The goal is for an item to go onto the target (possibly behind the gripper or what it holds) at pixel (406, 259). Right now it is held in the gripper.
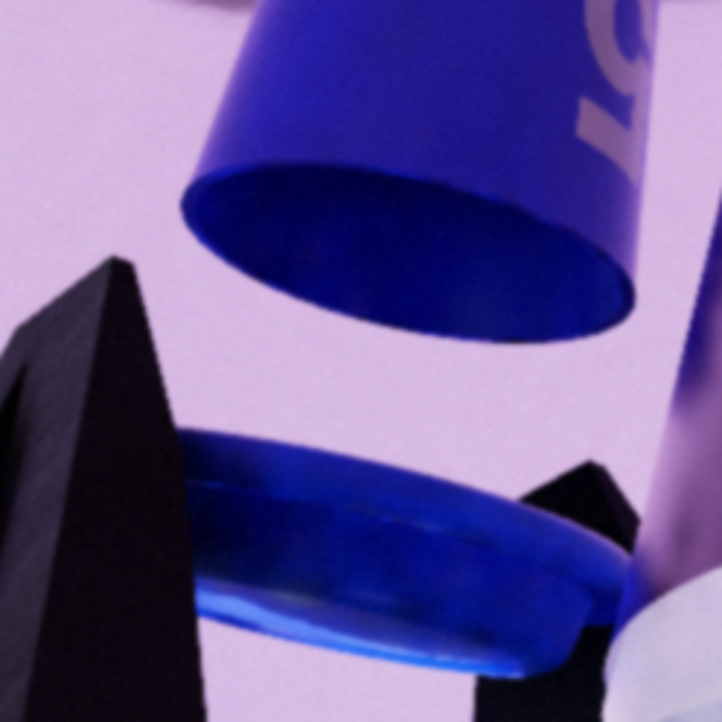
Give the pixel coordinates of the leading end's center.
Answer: [341, 506]
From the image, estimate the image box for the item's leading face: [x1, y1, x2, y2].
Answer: [38, 416, 648, 583]
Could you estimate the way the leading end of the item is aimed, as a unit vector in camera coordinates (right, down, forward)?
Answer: [0.21, -0.92, 0.35]
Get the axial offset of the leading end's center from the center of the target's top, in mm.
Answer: 18
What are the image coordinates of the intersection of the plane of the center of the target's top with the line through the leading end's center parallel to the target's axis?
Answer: [402, 240]
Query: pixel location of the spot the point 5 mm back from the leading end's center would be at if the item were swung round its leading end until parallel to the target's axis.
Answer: [323, 586]
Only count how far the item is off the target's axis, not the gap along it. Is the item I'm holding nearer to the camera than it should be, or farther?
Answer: It's nearer than it should be.
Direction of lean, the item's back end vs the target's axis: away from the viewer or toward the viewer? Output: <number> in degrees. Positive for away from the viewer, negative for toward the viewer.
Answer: 3.9
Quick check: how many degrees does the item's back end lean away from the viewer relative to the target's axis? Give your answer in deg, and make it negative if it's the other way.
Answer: 3.9
